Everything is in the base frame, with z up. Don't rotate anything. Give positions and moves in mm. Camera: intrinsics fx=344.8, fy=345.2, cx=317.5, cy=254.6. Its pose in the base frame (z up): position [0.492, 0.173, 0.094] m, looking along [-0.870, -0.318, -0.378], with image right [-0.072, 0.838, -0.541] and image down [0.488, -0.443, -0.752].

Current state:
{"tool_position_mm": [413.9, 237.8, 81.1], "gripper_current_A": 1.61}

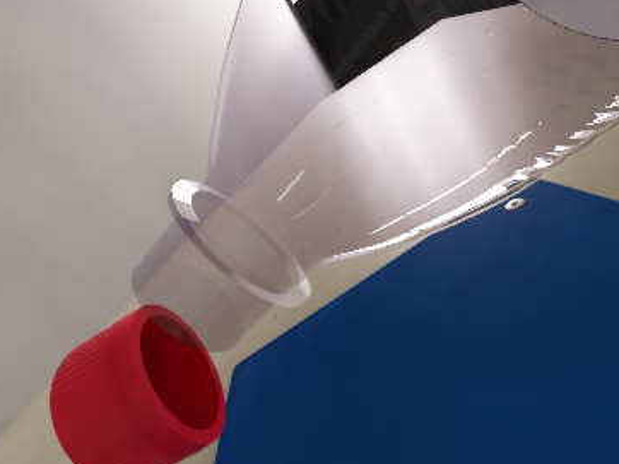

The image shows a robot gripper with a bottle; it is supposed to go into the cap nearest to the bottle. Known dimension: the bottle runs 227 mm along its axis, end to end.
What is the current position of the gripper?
[413.9, 237.8, 81.1]
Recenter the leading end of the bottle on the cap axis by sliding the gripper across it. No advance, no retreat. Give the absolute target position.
[414.7, 236.9, 69.3]
